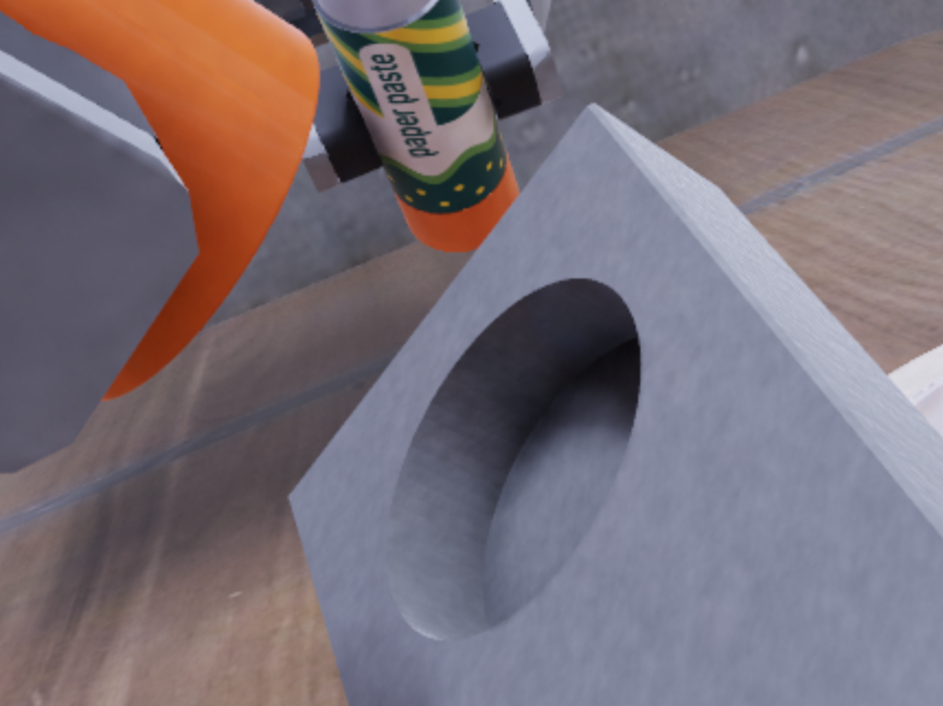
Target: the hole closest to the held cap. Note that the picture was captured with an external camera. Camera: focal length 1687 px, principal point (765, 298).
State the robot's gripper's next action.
Shift the held cap 4.8 mm down in the image and 9.7 mm away from the camera. Then slide it straight in.

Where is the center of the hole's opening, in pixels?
(506, 452)

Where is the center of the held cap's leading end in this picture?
(188, 210)

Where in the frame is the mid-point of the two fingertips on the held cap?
(83, 174)

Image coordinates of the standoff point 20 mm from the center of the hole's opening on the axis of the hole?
(292, 345)

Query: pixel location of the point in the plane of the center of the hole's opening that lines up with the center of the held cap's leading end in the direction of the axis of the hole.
(595, 426)
